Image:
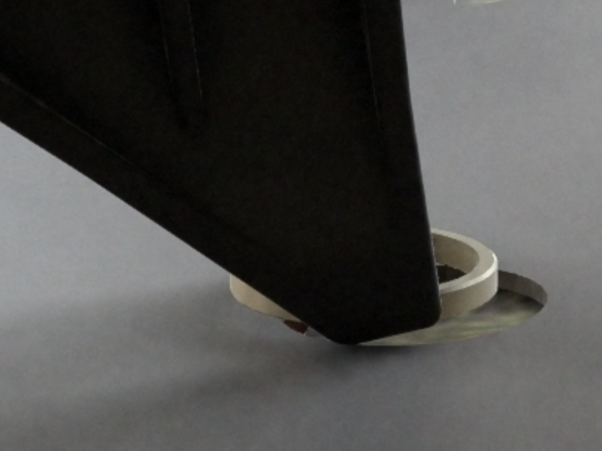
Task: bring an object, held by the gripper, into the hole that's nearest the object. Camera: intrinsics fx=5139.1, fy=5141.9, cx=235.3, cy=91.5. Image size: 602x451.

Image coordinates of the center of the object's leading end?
(363,287)
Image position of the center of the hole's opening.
(413,304)
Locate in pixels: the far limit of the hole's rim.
(410,265)
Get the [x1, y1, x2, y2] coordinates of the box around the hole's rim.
[279, 265, 547, 345]
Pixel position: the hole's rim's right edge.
(548,295)
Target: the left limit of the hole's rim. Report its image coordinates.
(277,313)
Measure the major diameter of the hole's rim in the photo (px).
269 px
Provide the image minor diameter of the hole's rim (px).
79 px
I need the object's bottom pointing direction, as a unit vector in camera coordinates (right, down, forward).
[0.01, 0.97, 0.25]
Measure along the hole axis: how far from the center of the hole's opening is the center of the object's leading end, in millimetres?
1.6 mm
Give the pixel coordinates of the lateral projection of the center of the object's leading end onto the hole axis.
(412,290)
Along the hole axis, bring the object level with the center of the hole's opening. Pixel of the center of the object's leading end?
(364,301)
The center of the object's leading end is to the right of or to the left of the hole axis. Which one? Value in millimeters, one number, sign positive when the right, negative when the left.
-5.5
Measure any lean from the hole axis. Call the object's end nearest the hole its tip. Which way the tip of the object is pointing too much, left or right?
It points too much to the left.
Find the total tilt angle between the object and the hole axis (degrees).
3°
